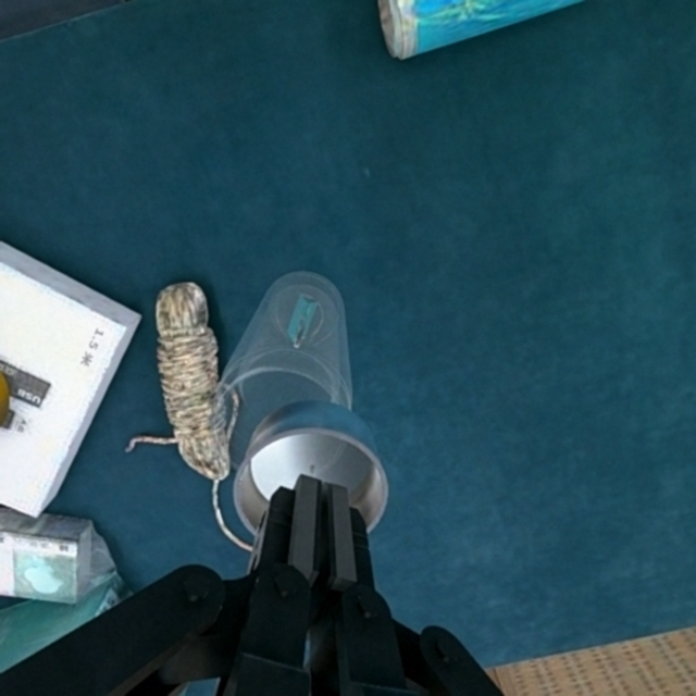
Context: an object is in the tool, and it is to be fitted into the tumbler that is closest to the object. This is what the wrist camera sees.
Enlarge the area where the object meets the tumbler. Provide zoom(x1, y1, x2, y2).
zoom(150, 230, 510, 590)
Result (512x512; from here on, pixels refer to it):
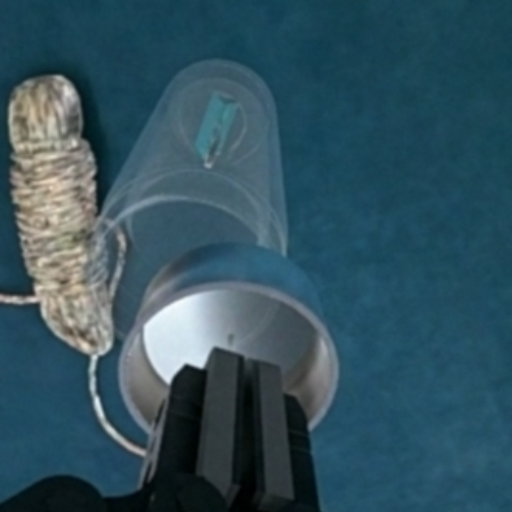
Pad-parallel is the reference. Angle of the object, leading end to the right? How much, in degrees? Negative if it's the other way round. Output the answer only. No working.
0
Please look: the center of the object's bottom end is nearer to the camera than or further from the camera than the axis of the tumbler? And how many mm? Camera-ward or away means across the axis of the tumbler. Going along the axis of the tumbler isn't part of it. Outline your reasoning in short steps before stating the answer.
Leading end at (231, 322), tumbler at (185, 281)
Gap along the axis ≈ 31.8 mm
Pushed straight in, it lands at (235, 262)
Its miss has a component of 25.1 px nearer to the camera
Scale that way ≈ 2.84 px/mm
Offset = 25.1 / 2.84 = 8.8 mm
So: nearer, 8.8 mm
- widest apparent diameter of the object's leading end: 183 px
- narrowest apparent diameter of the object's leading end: 153 px
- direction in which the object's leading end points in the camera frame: [-0.05, -0.36, 0.93]
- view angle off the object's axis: 35°
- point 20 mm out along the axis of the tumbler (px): (177, 318)
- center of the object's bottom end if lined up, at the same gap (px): (172, 344)
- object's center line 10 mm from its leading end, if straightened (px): (230, 346)
